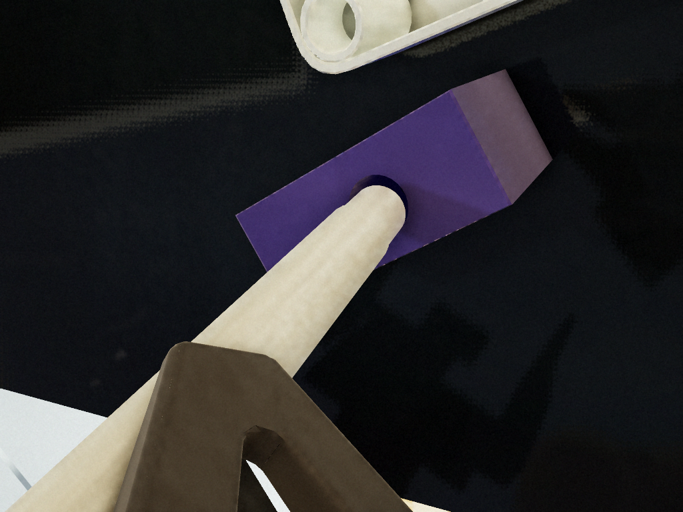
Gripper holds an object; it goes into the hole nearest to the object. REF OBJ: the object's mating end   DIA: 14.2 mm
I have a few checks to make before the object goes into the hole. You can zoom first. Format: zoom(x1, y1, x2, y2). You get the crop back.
zoom(250, 100, 450, 300)
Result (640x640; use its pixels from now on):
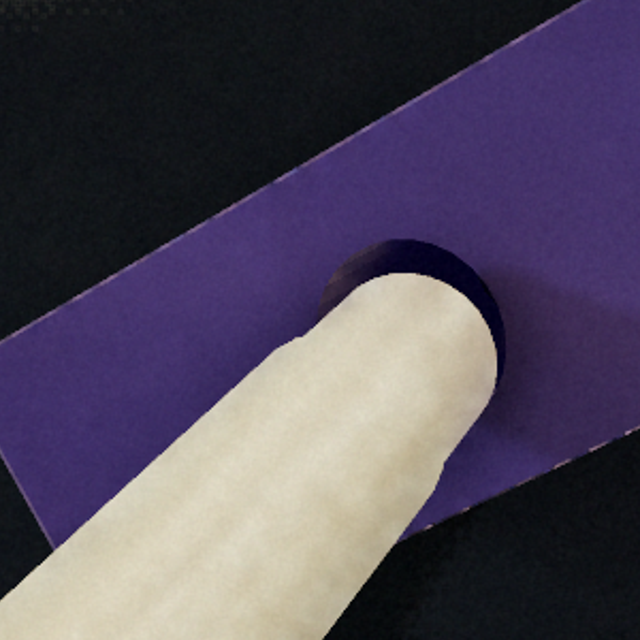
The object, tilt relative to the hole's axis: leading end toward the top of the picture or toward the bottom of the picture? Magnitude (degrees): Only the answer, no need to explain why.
3° up
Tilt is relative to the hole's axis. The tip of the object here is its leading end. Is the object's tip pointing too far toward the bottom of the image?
No
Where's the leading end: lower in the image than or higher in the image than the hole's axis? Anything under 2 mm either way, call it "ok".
ok
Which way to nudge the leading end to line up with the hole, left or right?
left
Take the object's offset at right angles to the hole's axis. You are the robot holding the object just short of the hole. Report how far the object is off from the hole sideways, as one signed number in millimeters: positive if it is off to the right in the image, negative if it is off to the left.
+4 mm
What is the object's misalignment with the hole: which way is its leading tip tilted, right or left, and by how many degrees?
Left, 5 degrees
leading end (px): (414, 354)
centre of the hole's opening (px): (409, 339)
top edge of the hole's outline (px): (411, 239)
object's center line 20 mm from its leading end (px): (329, 448)
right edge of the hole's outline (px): (506, 350)
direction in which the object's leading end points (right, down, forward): [0.32, -0.36, 0.88]
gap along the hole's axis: 0.008 m
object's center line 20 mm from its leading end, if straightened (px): (302, 429)
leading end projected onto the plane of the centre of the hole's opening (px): (453, 328)
